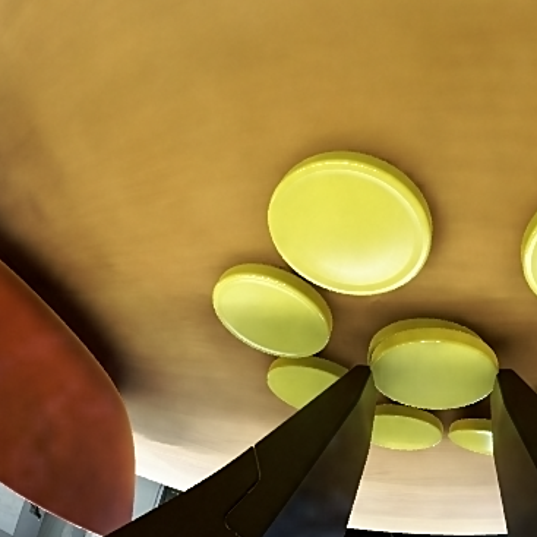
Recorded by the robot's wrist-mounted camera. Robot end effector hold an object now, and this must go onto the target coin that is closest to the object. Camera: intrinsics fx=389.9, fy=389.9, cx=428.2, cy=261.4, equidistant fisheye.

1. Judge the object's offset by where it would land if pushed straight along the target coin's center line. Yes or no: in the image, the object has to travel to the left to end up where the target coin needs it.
Yes
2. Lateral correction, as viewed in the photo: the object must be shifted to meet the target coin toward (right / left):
Left
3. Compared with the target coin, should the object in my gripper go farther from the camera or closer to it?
It should go farther from the camera.
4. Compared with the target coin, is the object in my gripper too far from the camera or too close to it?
It's too close to the camera.
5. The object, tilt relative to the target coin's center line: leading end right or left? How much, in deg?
Left, 0.9°
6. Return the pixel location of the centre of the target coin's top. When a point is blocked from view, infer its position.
(427, 368)
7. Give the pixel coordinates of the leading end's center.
(434, 366)
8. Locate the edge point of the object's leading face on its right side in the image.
(497, 369)
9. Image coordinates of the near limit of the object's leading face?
(437, 326)
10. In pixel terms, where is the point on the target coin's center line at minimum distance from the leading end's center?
(427, 372)
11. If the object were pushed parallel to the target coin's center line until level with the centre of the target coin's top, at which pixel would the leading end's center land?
(434, 362)
